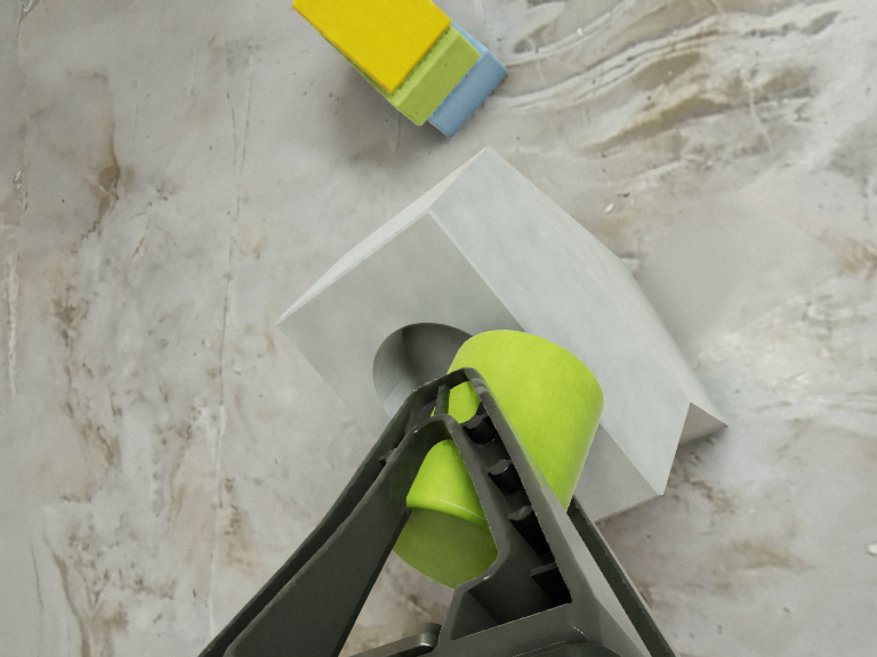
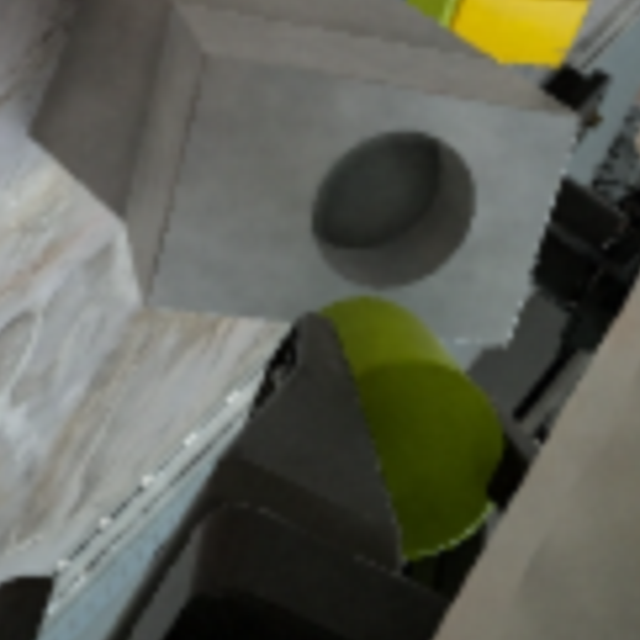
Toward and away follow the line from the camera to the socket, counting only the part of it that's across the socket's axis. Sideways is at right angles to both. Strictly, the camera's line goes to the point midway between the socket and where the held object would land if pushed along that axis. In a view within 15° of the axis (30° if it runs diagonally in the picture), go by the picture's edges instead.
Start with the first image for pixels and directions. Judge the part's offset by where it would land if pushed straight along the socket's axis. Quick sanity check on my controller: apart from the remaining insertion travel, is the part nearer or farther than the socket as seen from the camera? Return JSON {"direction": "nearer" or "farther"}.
{"direction": "nearer"}
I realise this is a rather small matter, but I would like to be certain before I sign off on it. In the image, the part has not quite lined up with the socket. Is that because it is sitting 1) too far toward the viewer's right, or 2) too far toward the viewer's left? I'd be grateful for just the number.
1
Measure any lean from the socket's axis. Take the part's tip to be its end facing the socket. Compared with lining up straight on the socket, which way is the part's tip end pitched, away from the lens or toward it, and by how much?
Toward the lens, 18°
